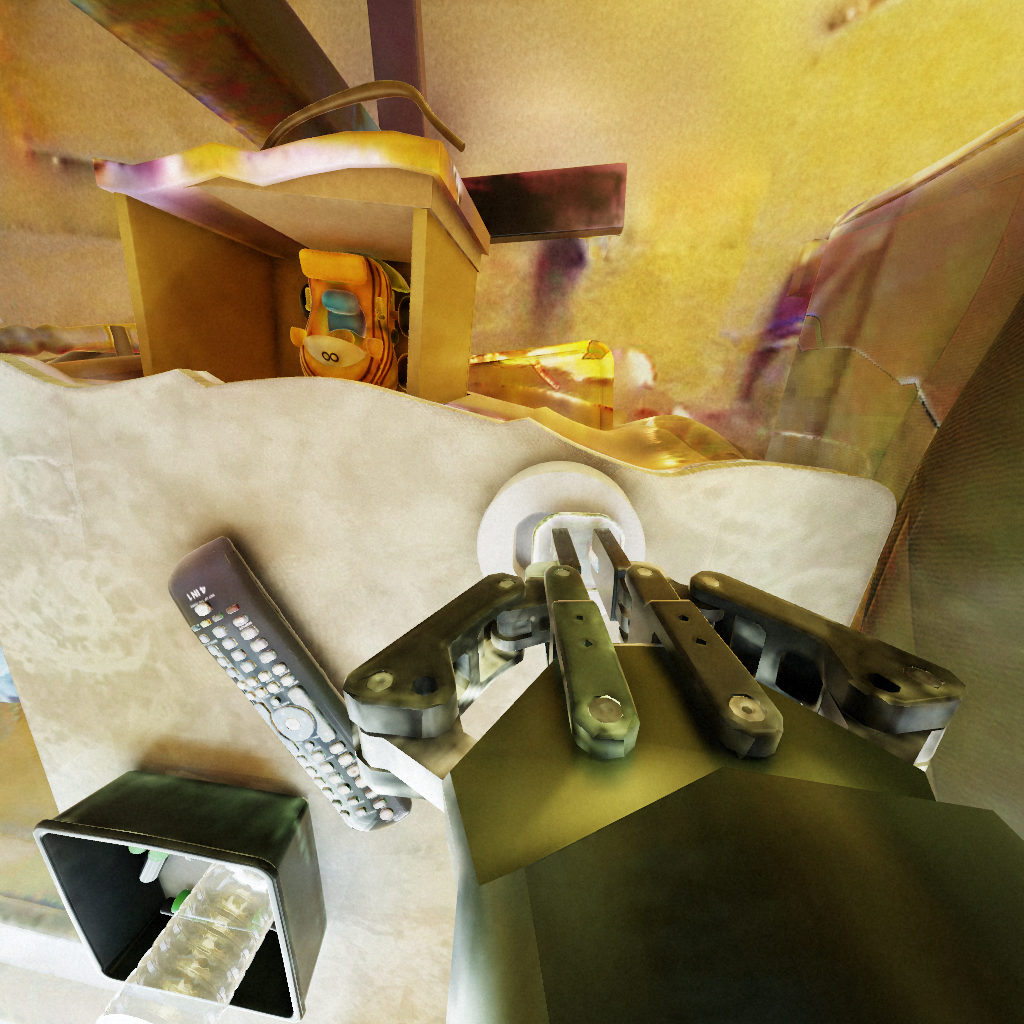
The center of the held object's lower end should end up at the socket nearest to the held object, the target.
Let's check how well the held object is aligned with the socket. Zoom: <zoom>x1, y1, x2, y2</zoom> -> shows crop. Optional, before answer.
<zoom>470, 460, 680, 670</zoom>
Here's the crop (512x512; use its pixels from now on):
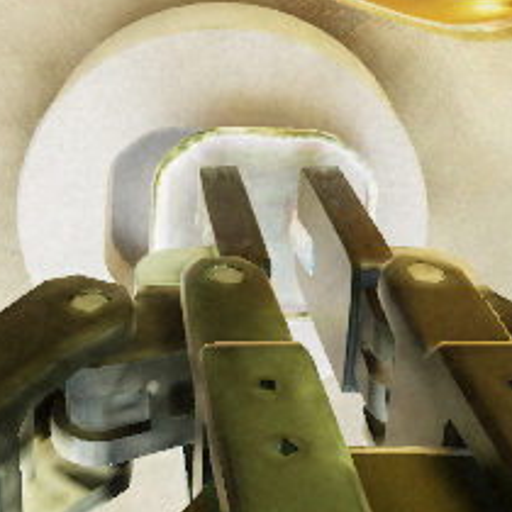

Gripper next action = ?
Swing the held object's tail end 8 degrees left and 5 degrees to the far side, pivoting on its leading end. Move the held object 0.0079 m left and 0.0028 m to the far side. Then guide it straight in.

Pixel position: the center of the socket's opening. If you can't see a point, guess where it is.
[216, 226]

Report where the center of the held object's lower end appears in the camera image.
[259, 223]

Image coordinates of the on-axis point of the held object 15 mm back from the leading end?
[274, 251]

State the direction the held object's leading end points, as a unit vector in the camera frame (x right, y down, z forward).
[-0.01, -0.22, 0.98]

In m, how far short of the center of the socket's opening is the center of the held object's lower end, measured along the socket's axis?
0.0050 m

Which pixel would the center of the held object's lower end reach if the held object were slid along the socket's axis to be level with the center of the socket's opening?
[258, 212]

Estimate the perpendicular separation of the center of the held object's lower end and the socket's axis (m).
0.0084 m
